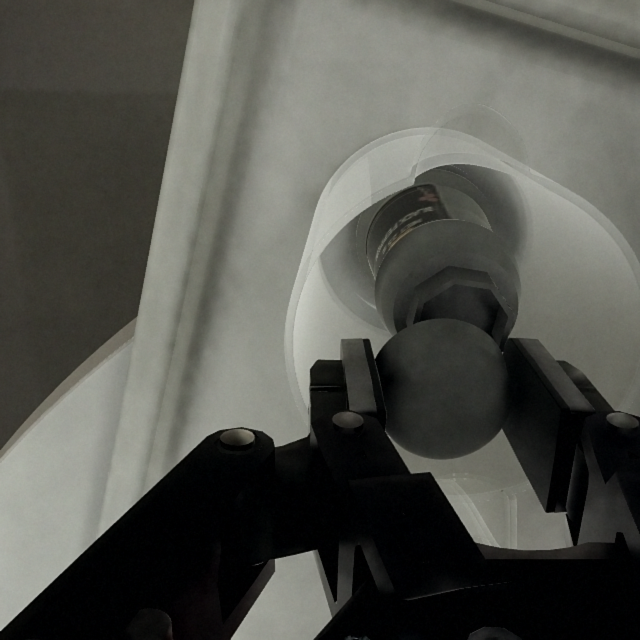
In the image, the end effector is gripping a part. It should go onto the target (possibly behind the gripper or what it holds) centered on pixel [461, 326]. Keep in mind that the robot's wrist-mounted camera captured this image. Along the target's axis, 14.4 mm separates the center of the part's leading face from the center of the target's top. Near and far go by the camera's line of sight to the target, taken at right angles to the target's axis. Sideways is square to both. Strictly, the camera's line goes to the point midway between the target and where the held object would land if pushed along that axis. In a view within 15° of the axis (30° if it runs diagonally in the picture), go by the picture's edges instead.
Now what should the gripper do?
Move the part 9.4 mm right and 4.0 mm toward the camera. Then guide it straight on.
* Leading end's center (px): (437, 382)
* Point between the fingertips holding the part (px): (433, 379)
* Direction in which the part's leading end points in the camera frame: [-0.03, -0.39, 0.92]
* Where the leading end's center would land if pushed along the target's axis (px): (429, 352)
